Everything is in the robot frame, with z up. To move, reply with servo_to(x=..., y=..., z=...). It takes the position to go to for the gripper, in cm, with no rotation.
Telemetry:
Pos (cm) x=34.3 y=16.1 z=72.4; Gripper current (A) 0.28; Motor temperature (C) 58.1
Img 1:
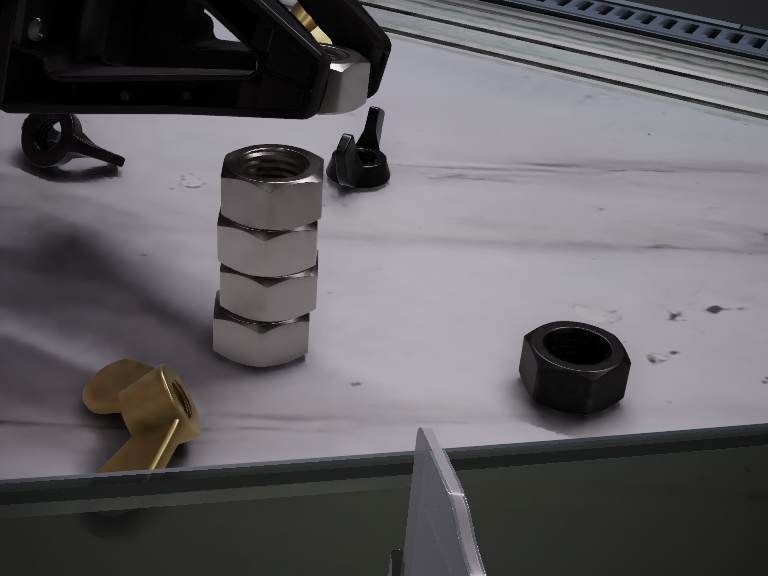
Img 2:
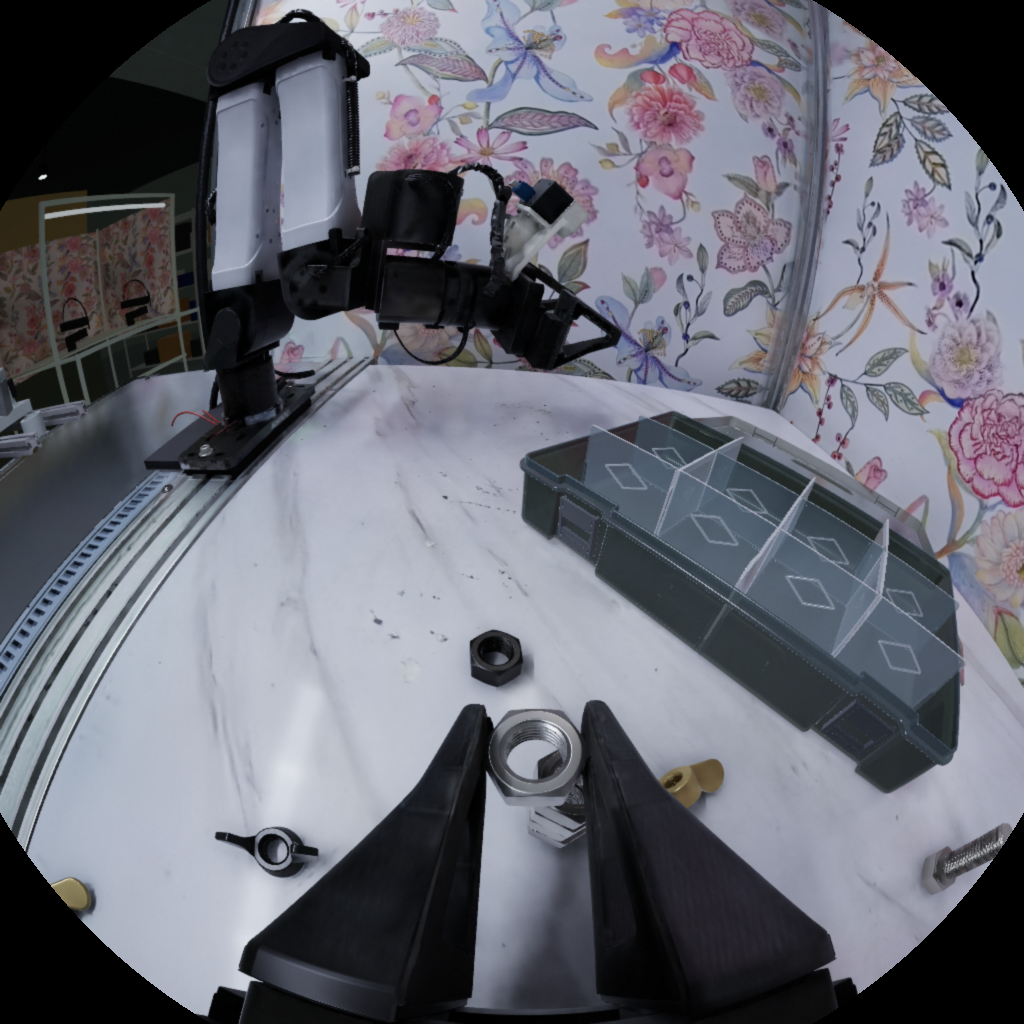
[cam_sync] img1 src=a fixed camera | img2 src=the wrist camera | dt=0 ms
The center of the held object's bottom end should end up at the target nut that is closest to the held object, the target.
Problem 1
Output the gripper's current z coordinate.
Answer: 72.4 cm

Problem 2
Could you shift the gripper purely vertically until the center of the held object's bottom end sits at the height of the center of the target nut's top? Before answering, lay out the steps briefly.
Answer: Now at x=34.3 y=16.1 z=72.4
Move by x=0.0 y=0.0 z=-1.1
x: 34.3 + 0.0 = 34.3
y: 16.1 + 0.0 = 16.1
z: 72.4 - 1.1 = 71.3
Final answer: servo_to(x=34.3, y=16.1, z=71.3)

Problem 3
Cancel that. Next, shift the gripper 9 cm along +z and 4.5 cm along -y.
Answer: servo_to(x=34.3, y=11.6, z=81.4)
